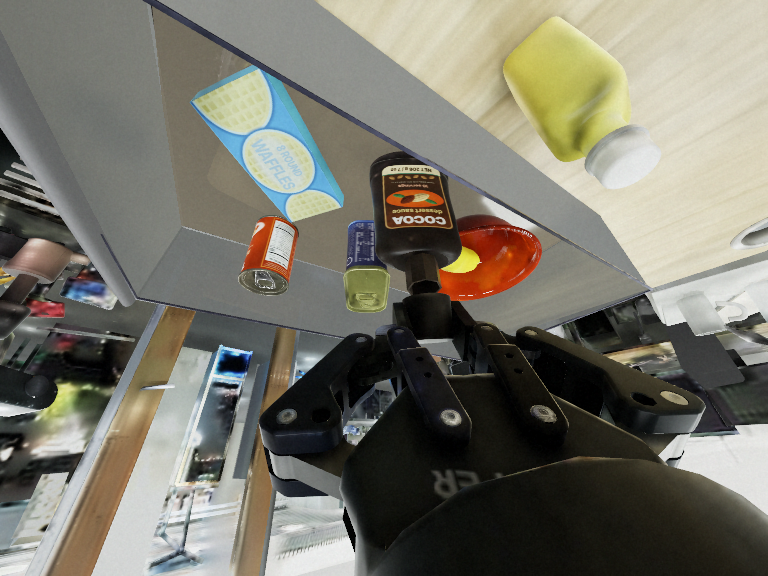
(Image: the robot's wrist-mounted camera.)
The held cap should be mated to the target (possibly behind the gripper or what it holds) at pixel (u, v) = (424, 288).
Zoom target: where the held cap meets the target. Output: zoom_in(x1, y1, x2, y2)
zoom_in(340, 220, 510, 390)
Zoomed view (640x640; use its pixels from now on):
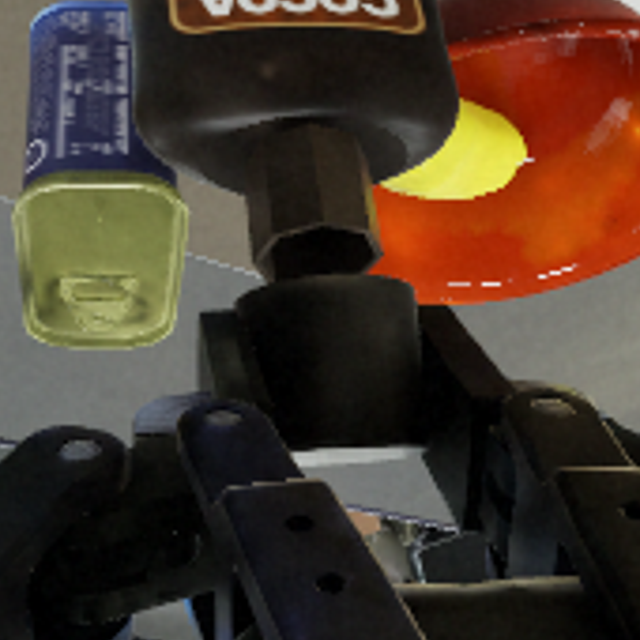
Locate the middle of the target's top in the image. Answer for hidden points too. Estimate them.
(317, 259)
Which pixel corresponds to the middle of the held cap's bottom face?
(323, 297)
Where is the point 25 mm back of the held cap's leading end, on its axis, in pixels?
(335, 447)
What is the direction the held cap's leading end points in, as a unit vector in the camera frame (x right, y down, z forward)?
[-0.04, -0.96, 0.29]
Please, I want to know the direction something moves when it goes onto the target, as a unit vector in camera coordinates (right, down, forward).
[-0.03, -0.84, 0.54]
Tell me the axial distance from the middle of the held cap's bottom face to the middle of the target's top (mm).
17.9 mm
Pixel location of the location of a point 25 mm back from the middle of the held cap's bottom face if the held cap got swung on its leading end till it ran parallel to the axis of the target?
(342, 436)
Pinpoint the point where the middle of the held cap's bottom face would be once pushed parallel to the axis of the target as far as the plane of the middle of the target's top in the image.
(310, 210)
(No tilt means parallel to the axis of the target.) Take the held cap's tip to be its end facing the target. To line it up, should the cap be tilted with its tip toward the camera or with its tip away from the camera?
Tilt it 16° with its tip away from the camera.
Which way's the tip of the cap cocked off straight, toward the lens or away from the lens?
Toward
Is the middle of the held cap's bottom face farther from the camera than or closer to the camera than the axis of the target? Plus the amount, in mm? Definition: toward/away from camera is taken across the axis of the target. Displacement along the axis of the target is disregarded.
Closer, 16.6 mm
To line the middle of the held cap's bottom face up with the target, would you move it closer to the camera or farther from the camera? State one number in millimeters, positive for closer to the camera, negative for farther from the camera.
-16.6
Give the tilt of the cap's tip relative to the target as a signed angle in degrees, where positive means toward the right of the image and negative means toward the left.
+3°
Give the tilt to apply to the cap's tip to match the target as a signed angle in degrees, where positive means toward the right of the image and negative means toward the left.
-3°
